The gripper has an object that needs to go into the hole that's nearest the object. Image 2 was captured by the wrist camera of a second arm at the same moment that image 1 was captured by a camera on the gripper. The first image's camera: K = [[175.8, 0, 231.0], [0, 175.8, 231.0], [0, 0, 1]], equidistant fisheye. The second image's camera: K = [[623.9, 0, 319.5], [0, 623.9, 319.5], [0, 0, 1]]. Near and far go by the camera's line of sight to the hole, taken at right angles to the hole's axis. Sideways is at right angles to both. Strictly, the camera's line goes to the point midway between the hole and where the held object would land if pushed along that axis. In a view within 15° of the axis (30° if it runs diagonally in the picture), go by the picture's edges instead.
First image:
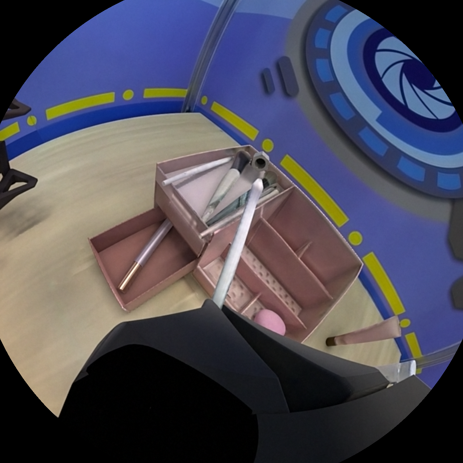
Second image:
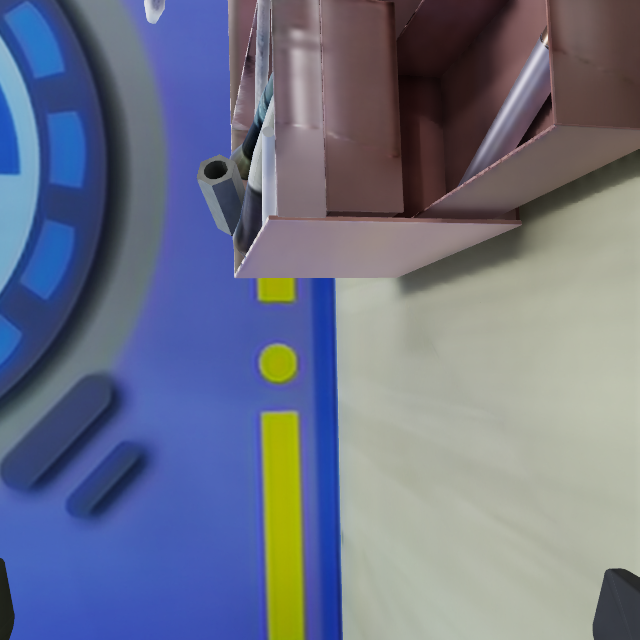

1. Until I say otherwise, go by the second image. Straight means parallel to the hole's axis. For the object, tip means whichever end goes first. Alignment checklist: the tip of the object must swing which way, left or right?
right
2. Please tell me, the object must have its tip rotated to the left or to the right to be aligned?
To the right.
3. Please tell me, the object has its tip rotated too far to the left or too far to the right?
Too far to the left.
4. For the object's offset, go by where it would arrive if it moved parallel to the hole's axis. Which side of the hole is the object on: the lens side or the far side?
the far side
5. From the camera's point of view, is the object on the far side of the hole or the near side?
The far side
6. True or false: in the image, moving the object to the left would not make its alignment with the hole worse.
False
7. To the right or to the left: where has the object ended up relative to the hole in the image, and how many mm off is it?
To the left, 3.0 mm
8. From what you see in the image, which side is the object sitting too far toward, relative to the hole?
The left
